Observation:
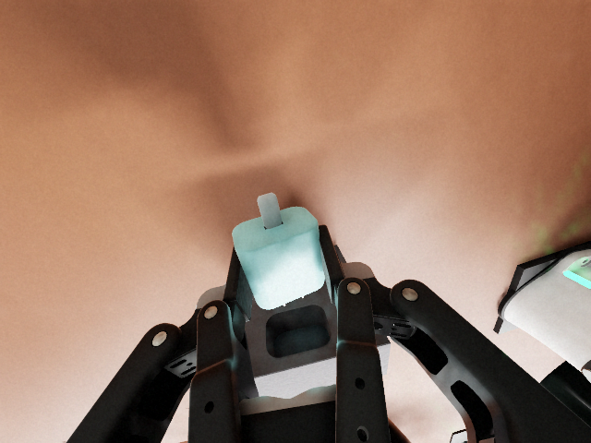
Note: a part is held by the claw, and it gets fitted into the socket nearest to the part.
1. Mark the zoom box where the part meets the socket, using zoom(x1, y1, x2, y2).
zoom(210, 130, 490, 410)
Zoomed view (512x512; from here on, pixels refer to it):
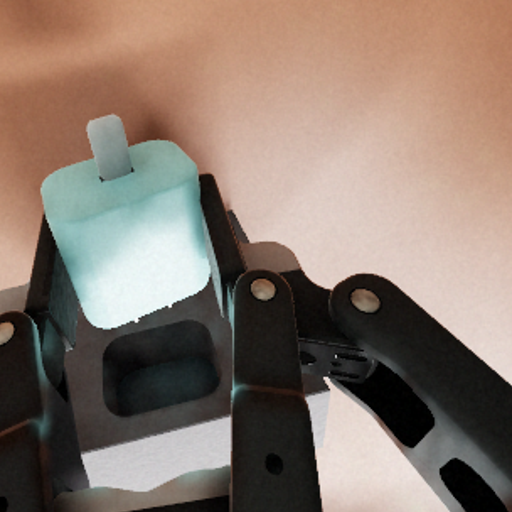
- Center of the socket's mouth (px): [159, 363]
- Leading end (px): [151, 308]
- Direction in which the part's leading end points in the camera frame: [0.16, 0.85, 0.51]
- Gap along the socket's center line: 0.032 m
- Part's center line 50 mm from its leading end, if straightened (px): [121, 196]
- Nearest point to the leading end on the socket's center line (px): [144, 312]
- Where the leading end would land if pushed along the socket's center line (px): [165, 360]
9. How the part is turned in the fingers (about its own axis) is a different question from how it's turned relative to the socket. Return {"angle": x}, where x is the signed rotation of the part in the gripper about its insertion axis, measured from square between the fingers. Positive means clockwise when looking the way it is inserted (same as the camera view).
{"angle": -16.0}
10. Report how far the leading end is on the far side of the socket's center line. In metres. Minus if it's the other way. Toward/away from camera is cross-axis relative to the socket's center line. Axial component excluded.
0.001
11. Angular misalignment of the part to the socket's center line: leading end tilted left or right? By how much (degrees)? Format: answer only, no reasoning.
Left, 0.5°
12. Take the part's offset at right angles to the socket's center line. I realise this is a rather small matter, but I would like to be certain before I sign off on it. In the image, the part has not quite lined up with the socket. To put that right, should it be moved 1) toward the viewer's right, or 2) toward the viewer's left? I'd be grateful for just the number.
2
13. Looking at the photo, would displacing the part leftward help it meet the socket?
Yes
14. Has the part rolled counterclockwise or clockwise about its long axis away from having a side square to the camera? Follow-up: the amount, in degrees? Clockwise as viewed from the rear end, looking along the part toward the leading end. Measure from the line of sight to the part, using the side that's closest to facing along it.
Counterclockwise, 7.7°
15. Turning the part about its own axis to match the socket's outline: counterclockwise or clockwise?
Clockwise
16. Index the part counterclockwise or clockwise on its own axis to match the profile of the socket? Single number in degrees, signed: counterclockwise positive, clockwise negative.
-11.8
